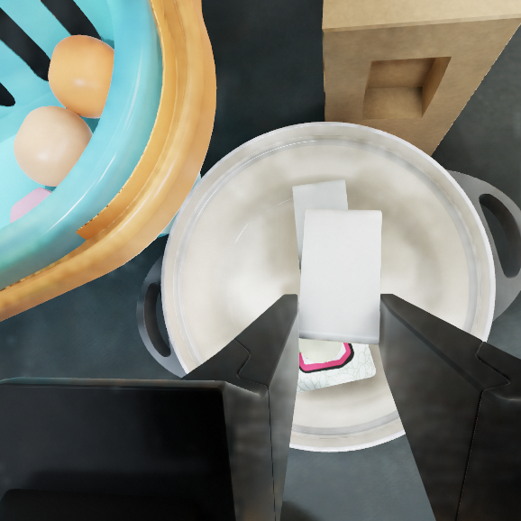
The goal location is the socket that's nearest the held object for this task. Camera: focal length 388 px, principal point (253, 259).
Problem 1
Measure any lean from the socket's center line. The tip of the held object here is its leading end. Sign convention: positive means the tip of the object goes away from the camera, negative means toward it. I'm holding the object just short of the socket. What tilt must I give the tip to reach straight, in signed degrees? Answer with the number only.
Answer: -6
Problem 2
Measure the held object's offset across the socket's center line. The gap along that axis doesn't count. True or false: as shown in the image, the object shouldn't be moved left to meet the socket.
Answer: True
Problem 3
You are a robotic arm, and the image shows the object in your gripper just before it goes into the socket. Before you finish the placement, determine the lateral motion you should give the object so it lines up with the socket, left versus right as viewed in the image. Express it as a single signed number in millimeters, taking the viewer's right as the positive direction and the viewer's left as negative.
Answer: +17.8 mm
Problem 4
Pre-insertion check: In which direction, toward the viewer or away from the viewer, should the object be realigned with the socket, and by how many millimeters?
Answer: Away from the viewer, 6.2 mm
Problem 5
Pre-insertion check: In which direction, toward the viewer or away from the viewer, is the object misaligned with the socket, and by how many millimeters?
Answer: Toward the viewer, 6.2 mm
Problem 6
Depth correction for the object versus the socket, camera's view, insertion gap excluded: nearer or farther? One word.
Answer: farther
